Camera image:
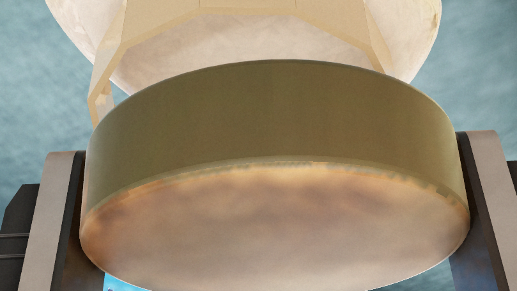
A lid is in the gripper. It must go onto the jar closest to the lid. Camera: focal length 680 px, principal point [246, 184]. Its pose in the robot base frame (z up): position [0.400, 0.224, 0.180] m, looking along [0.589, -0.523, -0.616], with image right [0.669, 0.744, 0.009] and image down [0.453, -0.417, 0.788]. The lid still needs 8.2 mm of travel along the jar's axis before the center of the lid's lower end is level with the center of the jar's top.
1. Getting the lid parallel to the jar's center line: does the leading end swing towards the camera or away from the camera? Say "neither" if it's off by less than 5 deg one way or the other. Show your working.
If it were straight, the lid would be seen about 50° from end-on
It's seen about 63° from end-on
Its back end leans 63 - 50 = 13° away from the camera, so its leading end points towards the camera
=> away
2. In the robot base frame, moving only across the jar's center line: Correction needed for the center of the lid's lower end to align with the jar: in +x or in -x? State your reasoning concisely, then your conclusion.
Move right ≈ -4.7 mm, along [0.65, 0.76, 0.00]
Move away from the camera ≈ 0.2 mm, along [0.76, -0.65, 0.00]
x: -4.7 × 0.65 + 0.2 × 0.76 = -2.9 mm
=> -x
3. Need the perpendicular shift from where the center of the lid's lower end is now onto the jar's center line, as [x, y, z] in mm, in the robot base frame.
[-2.9, -3.7, 0.0]
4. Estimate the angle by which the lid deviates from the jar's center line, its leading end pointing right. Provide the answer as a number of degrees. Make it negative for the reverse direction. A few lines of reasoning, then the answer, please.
Leading end at [269, 162]
10 mm back along its center line: [272, 212]
If it were straight, that would be at [271, 206]
The difference has a component of 0.6 px right
At about 5.7 px/mm, that's 0.6 / 5.7 = 0.1 mm
Its back end leans asin(0.1 / 10) = 1° that way, so its leading end points left
=> -1
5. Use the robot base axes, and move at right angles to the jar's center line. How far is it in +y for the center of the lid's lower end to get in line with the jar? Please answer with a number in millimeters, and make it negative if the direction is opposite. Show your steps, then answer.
Move right ≈ -4.7 mm, along [0.65, 0.76, 0.00]
Move away from the camera ≈ 0.2 mm, along [0.76, -0.65, 0.00]
y: -4.7 × 0.76 + 0.2 × -0.65 = -3.7 mm
=> -3.7
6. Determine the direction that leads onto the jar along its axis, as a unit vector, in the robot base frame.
[0.00, 0.00, -1.00]
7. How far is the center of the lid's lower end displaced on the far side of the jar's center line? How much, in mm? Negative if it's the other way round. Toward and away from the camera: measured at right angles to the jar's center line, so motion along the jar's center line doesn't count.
-0.2
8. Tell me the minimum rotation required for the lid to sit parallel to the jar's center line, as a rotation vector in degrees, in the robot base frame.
[-8, -10, 0]
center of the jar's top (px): [243, 130]
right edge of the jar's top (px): [397, 126]
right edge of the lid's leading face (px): [449, 156]
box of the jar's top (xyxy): [88, 6, 397, 217]
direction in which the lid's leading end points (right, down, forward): [-0.03, -0.90, 0.43]
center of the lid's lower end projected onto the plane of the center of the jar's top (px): [268, 129]
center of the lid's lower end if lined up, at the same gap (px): [244, 163]
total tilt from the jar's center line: 12 deg
